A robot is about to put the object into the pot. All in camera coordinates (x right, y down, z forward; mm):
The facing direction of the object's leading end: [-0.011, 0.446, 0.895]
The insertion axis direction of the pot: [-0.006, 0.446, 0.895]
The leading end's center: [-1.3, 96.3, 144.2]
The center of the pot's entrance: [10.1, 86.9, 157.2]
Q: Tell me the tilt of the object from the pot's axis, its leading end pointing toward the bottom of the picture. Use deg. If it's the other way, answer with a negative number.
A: 0.0
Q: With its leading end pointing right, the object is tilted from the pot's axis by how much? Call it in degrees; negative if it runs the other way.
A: -0.3
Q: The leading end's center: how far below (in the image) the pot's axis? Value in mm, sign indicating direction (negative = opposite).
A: +14.2
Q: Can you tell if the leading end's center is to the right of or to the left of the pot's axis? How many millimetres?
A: 11.4 mm left
